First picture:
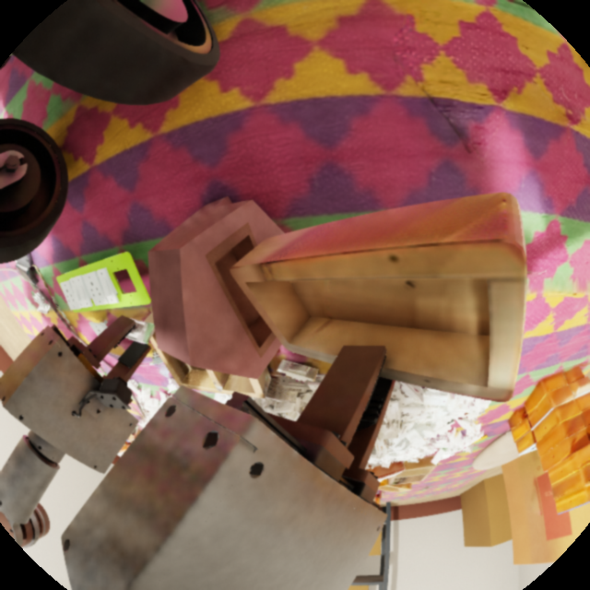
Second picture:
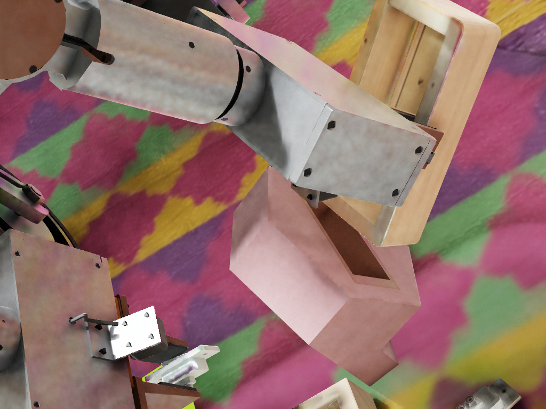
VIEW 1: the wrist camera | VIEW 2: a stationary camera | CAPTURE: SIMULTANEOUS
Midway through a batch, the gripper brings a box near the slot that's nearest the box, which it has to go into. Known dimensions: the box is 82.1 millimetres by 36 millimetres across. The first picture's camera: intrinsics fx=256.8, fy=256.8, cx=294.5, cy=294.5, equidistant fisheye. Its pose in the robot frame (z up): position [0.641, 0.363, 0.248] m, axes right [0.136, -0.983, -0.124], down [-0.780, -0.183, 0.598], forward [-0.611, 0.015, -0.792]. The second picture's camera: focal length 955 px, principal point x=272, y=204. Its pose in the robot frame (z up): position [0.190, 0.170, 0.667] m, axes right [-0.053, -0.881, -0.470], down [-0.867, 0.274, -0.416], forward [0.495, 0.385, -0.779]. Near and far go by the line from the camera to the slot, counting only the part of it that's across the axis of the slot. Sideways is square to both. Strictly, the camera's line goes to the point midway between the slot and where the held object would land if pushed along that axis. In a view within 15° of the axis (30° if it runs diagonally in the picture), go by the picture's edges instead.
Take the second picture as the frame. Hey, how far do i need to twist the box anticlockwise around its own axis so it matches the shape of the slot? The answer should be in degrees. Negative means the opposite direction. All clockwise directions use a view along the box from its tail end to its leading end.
-2
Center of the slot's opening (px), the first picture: x=253, y=294
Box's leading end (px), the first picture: x=274, y=297
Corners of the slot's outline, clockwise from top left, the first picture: x=214, y=263, x=248, y=234, x=282, y=317, x=259, y=348
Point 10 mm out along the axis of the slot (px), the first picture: x=263, y=295
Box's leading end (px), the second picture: x=362, y=219
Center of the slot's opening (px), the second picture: x=343, y=234
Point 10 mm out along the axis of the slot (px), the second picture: x=351, y=224
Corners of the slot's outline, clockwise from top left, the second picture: x=299, y=189, x=335, y=198, x=390, y=280, x=353, y=274
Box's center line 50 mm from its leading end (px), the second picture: x=384, y=157
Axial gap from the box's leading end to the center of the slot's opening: 18.3 mm
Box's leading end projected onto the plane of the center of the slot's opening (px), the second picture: x=347, y=236
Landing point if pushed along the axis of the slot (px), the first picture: x=256, y=295

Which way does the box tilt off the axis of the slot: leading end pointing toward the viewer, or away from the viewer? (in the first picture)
Away
